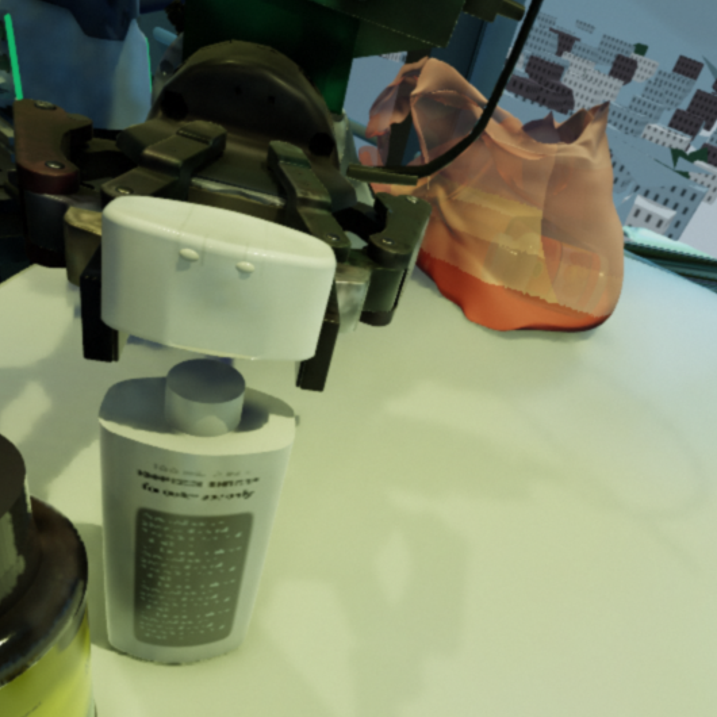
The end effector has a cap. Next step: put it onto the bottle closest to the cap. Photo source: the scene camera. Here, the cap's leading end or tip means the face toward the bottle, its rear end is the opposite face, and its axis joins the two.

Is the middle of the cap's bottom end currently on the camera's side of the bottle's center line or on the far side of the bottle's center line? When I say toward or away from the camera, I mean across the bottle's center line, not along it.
Far side
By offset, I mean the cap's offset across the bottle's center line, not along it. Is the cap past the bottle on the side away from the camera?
Yes
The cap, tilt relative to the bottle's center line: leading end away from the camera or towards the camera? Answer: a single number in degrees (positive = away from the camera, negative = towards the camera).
-8
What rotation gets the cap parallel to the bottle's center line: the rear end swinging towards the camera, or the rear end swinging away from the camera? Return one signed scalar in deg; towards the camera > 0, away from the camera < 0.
8
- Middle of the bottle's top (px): (206, 380)
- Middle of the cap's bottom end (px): (215, 327)
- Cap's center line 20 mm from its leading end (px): (226, 241)
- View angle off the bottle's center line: 53 degrees
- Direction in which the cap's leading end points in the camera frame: [-0.27, 0.84, 0.47]
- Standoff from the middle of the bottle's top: 13.3 mm
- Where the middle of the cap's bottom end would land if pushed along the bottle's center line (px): (210, 374)
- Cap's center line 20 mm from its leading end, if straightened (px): (224, 246)
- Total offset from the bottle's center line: 2.7 mm
